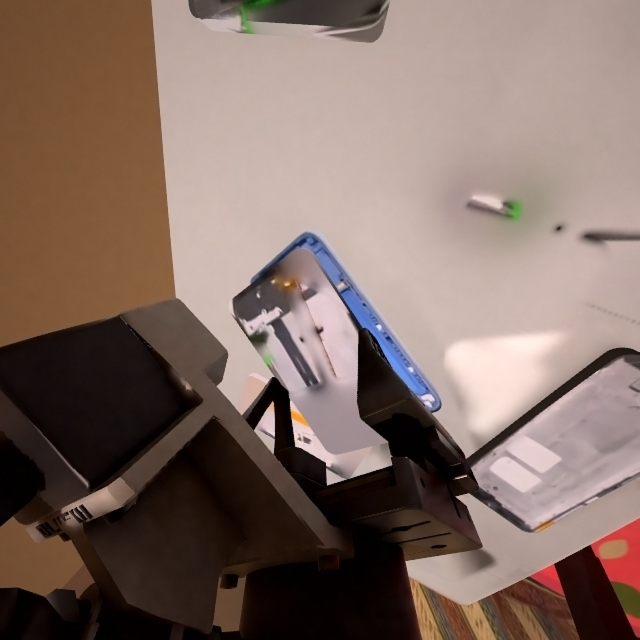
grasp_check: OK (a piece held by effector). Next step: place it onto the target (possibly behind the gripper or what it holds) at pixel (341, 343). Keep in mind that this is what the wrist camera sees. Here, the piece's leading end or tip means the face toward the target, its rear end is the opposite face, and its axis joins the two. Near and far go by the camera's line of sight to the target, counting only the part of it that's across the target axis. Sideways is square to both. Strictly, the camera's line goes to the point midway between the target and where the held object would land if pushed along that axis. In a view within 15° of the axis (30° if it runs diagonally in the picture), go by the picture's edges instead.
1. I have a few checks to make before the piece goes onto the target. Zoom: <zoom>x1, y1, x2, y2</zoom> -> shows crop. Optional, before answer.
<zoom>160, 70, 530, 440</zoom>
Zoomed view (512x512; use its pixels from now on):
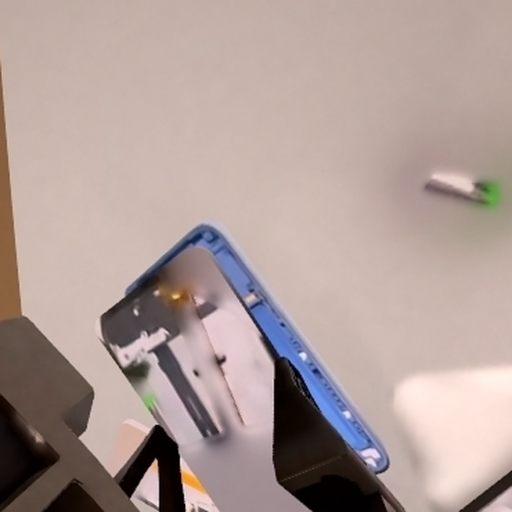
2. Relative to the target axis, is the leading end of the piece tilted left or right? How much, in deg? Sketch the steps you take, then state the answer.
Leading end at (226, 405)
10 mm back along its center line: (222, 415)
If it were straight, that would be at (219, 417)
The difference has a component of 1.4 px right
At about 2.07 px/mm, that's 1.4 / 2.07 = 0.7 mm
Its rear end leans asin(0.7 / 10) = 4° that way, so its leading end points left
Answer: 4° left
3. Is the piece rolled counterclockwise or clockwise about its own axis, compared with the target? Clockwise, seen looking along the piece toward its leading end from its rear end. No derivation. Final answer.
Clockwise
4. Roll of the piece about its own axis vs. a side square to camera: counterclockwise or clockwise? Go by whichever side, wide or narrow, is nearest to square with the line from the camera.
Clockwise
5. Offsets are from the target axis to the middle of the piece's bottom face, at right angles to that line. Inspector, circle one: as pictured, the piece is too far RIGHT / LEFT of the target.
Left
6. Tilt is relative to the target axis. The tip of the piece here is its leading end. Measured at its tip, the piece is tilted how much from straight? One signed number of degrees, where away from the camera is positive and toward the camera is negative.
+10°
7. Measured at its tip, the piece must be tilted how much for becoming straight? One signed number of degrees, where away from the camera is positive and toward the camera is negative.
-10°
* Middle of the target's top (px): (251, 378)
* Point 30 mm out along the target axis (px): (235, 406)
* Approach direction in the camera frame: [0.35, -0.41, 0.84]
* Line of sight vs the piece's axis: 31°
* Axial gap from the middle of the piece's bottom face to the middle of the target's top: 35.0 mm
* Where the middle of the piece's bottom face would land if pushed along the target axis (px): (246, 373)
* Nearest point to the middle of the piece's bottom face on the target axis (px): (232, 411)
